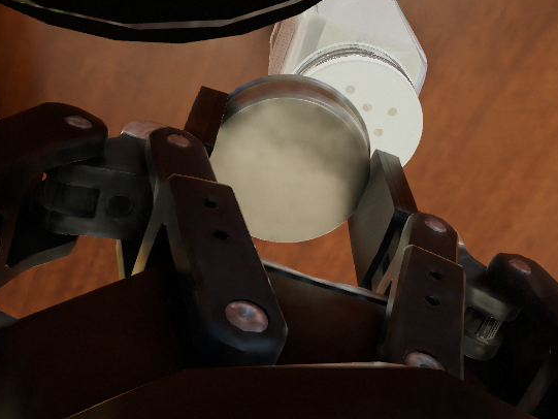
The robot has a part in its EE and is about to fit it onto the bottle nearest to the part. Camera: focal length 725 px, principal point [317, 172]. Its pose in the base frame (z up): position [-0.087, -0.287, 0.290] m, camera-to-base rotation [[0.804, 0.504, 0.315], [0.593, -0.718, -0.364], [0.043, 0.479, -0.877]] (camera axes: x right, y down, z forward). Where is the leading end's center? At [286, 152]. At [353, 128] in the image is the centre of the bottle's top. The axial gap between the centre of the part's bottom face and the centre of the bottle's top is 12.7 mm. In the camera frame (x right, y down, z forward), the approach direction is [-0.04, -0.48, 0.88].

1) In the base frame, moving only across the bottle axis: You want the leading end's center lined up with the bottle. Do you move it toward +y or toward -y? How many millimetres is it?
+y, 11.9 mm
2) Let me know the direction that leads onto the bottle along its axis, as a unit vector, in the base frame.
[0.00, 0.00, -1.00]
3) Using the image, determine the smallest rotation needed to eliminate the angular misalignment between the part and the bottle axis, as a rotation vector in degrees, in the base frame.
[0, 1, 0]
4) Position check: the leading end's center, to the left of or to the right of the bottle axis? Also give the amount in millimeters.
left, 19.0 mm
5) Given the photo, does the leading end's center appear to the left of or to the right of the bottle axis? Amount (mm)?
left, 19.0 mm
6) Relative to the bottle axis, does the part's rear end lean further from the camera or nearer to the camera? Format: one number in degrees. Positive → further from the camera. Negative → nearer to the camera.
-1
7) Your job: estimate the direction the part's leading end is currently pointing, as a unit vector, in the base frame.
[0.02, 0.00, -1.00]
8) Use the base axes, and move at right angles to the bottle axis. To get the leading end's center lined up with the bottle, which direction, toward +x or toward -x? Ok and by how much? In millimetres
+x, 14.9 mm
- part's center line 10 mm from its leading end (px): [286, 169]
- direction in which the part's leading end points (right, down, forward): [-0.02, -0.47, 0.88]
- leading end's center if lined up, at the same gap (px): [357, 148]
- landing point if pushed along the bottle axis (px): [286, 131]
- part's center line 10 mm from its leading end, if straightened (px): [286, 170]
